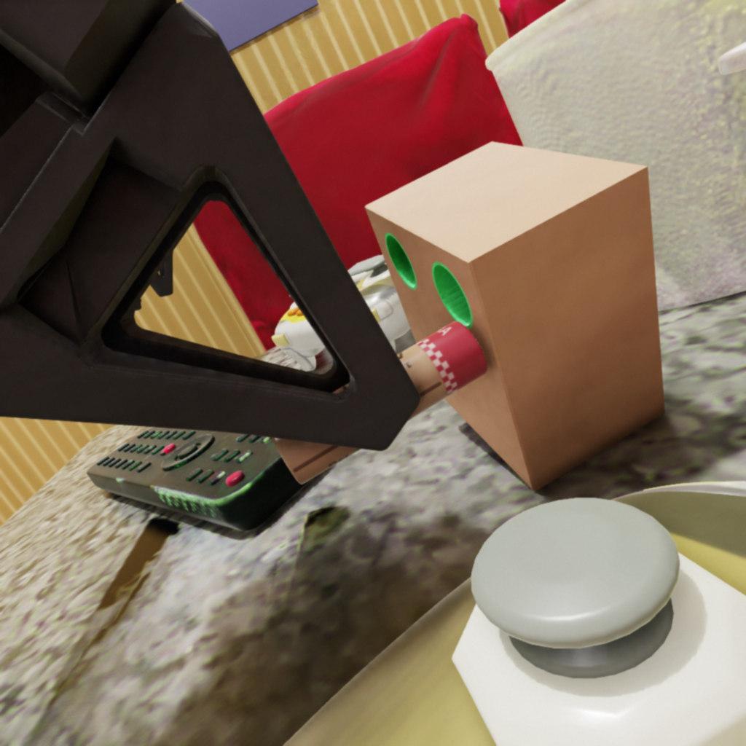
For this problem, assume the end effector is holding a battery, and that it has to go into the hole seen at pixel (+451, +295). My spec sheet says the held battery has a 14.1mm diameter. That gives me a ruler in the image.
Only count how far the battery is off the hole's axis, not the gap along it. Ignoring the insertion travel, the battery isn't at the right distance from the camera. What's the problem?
It's too close to the camera.
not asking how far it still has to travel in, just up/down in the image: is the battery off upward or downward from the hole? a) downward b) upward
a
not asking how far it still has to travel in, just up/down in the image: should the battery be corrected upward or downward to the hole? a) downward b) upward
b
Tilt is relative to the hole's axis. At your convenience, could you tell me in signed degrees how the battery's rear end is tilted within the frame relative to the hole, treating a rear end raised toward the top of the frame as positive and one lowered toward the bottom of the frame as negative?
-2°
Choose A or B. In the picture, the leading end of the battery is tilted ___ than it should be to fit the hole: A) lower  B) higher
B
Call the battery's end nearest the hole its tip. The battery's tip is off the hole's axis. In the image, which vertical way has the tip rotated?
Up
